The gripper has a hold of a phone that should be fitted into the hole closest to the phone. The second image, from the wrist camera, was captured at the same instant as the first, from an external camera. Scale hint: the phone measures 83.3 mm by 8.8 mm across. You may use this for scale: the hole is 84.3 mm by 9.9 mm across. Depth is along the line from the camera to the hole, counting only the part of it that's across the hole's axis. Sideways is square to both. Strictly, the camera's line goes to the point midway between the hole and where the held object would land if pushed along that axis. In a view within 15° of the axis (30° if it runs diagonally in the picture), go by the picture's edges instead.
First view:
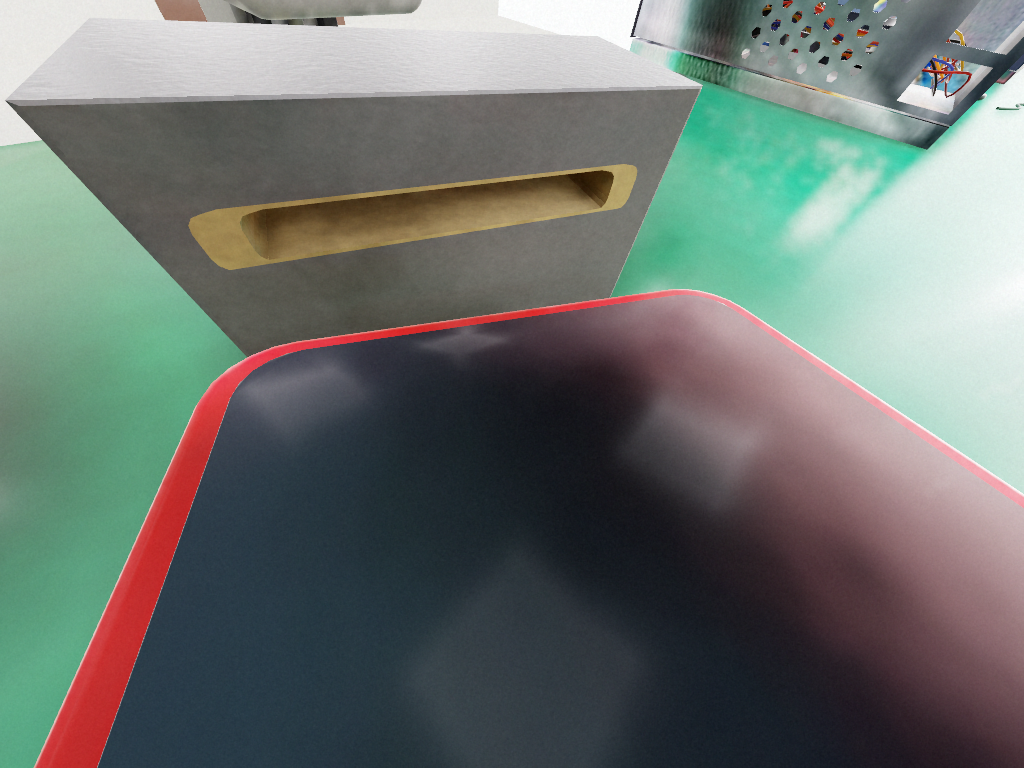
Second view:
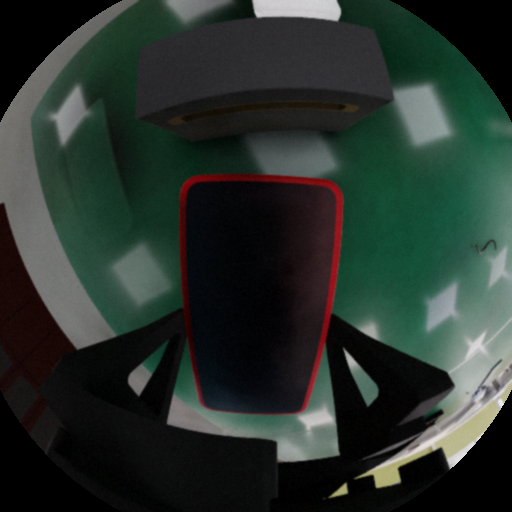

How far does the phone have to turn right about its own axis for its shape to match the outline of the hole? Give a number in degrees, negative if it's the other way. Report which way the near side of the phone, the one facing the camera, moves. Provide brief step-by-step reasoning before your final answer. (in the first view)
Across its leading end, its midline runs from (270, 363) to (678, 301)
Matched to the hole, that would run from (274, 370) to (681, 295)
So it's rolled about 2° right
Answer: -2

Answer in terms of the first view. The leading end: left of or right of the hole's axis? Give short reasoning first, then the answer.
Leading end at (509, 327), hole at (460, 209)
Gap along the axis ≈ 36.2 mm
Pushed straight in, it lands at (446, 218)
Its miss has a component of 16.5 px left
Scale that way ≈ 4.41 px/mm
Offset = 16.5 / 4.41 = 3.7 mm
Answer: left

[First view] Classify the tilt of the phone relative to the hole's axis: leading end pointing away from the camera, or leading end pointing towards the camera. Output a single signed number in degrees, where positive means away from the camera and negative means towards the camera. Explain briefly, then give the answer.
If it were straight, the phone would be seen about 52° from end-on
It's seen about 40° from end-on
Its rear end leans 52 - 40 = 12° towards the camera, so its leading end points away from the camera
Answer: 12

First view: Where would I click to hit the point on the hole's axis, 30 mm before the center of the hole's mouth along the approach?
(513, 293)

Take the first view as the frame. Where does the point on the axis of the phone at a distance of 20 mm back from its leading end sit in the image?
(557, 411)

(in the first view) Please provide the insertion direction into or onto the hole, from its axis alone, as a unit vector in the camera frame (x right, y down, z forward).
[-0.41, -0.78, 0.48]

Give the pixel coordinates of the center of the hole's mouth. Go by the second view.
(262, 106)

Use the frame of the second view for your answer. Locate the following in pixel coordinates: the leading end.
(262, 175)

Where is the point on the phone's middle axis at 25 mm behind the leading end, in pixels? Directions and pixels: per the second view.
(260, 224)

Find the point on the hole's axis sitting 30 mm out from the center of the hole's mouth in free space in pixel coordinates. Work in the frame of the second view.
(267, 162)

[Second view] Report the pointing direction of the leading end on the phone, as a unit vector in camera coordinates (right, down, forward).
[0.03, -0.98, -0.18]

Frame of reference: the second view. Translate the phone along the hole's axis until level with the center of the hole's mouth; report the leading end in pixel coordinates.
(256, 108)

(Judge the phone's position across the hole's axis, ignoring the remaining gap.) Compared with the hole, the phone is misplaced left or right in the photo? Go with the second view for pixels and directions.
Left

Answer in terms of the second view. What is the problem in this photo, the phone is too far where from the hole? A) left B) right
A
